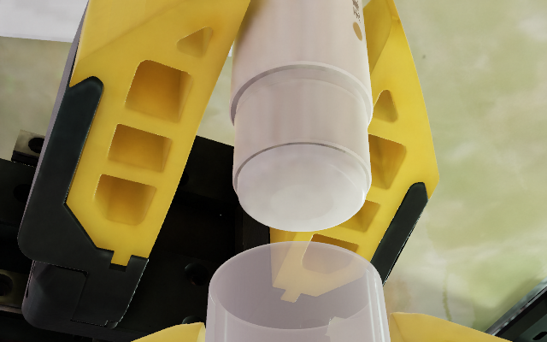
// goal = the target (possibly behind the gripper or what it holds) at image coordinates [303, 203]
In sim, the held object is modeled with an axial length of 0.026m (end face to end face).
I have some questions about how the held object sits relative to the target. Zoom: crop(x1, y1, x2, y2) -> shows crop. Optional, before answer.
crop(170, 82, 430, 342)
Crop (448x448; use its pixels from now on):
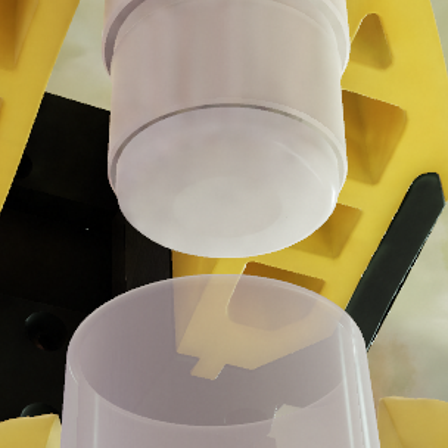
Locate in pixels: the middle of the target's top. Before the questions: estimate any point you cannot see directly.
[229, 208]
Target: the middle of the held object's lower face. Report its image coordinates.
[215, 358]
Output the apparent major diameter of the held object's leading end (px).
298
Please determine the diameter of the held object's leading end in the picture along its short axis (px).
158
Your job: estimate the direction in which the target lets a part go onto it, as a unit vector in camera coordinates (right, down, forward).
[-0.01, -0.80, 0.60]
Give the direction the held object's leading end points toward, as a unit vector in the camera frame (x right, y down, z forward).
[-0.01, -0.75, 0.66]
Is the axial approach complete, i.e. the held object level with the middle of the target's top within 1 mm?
no
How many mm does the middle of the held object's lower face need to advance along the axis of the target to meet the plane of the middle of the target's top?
14 mm
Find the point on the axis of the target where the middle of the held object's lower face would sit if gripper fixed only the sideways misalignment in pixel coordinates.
[235, 347]
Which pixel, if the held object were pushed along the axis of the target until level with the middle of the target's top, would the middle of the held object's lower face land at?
[212, 220]
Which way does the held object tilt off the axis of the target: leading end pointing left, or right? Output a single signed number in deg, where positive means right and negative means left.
0
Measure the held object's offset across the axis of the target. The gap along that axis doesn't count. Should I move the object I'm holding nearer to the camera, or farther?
I should move it nearer.
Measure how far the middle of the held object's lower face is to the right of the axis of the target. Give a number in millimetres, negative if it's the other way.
-2
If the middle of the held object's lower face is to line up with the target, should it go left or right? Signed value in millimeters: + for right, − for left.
2
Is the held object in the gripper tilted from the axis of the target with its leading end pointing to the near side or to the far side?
far side
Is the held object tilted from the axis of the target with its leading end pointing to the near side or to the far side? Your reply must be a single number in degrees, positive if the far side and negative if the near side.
5
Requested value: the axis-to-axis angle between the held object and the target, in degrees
5
